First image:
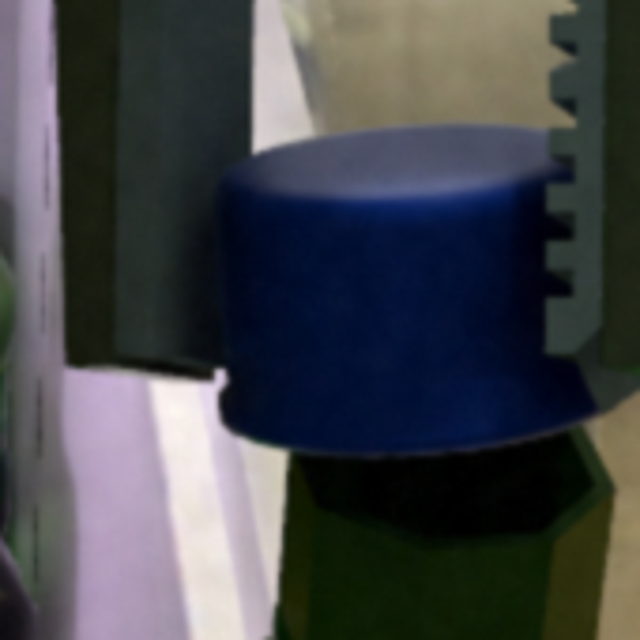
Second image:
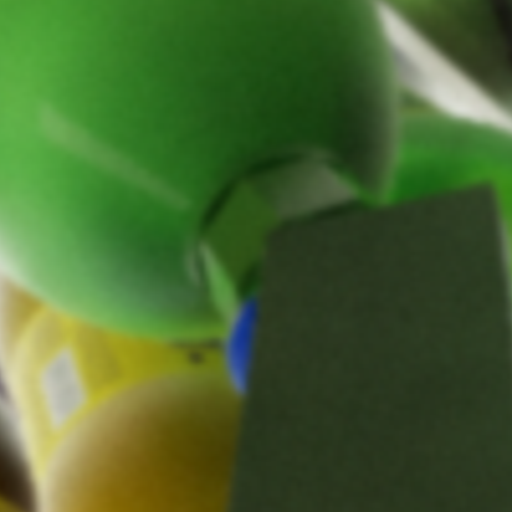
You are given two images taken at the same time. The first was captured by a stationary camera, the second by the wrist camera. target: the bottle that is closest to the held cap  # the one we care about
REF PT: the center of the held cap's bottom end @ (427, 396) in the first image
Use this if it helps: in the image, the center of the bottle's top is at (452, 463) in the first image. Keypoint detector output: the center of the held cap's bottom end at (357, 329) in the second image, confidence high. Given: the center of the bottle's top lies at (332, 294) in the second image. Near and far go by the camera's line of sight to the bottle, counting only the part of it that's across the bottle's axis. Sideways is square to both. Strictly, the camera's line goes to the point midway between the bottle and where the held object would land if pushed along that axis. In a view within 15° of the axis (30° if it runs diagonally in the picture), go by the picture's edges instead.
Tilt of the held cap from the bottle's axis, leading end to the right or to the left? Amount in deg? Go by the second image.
Right, 14 degrees

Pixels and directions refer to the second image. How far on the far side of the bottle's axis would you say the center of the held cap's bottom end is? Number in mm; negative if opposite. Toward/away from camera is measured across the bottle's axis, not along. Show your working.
The second image: leading end at (357, 329), bottle at (332, 294)
The first image: leading end at (427, 396), bottle at (452, 463)
Let g be the gap along the axis, d the offset away from the second image's camera, and s the offset to the right in the second image
s ≈ -0.6 mm
In the second image it looks 5.2 mm out along the axis: 0.6 g + 0.8 d = 5.2
In the first image it looks 4.9 mm out along the axis: 0.85 g - 0.52 s = 4.9
Solving: g = 5.4 mm, d = 2.5 mm
Answer: 2.5

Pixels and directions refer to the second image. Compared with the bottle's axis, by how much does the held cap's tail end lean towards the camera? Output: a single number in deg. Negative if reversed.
-10

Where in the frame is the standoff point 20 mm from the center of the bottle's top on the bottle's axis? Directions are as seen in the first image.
(476, 234)

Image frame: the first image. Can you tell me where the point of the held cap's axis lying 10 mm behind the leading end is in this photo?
(416, 268)

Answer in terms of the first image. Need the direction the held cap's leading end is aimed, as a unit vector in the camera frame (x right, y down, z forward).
[0.05, 0.96, 0.28]

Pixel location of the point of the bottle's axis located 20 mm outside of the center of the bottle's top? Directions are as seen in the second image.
(407, 376)

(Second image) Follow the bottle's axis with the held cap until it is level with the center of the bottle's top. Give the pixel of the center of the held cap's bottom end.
(339, 309)

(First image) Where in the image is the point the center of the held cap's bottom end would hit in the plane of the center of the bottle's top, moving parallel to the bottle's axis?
(421, 455)
